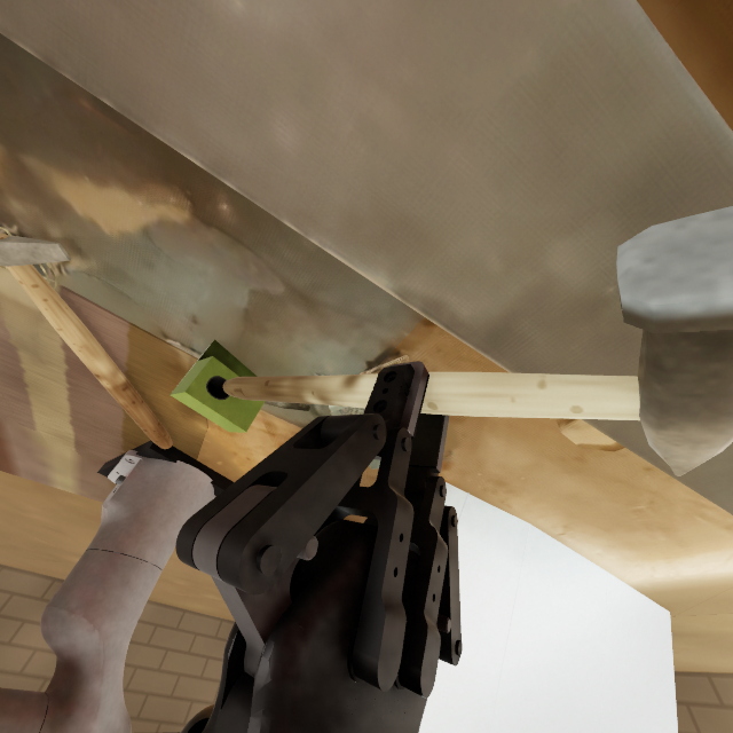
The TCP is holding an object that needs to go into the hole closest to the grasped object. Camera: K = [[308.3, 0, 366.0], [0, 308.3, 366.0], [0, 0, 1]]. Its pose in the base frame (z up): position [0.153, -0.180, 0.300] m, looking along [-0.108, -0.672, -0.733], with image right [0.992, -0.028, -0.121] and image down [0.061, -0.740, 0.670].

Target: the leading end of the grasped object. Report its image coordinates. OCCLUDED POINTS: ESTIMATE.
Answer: [231, 387]
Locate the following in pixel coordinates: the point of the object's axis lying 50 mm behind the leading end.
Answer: [262, 388]
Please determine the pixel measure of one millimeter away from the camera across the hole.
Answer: 1.0
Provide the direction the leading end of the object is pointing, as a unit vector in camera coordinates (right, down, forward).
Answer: [-0.77, 0.03, 0.64]
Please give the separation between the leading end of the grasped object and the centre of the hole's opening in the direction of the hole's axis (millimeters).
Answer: 37 mm
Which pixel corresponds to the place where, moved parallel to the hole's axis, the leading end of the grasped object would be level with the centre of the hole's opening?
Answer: [212, 391]
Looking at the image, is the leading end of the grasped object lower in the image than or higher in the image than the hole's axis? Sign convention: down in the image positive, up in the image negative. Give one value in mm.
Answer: 2
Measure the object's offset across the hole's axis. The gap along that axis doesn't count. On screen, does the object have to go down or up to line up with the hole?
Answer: Up
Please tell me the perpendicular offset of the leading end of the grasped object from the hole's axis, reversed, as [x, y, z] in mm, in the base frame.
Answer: [3.1, -1.6, -6.0]
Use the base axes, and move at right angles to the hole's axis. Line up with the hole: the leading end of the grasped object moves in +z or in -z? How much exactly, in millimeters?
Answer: -z, 6 mm
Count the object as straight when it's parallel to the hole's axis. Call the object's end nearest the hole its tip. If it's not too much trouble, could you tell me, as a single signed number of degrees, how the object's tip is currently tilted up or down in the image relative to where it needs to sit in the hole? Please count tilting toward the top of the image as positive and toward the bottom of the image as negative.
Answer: +5°
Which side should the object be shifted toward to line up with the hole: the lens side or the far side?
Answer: the far side
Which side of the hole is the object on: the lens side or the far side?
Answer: the lens side
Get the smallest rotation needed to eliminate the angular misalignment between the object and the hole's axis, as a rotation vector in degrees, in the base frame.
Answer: [-3, 3, 4]
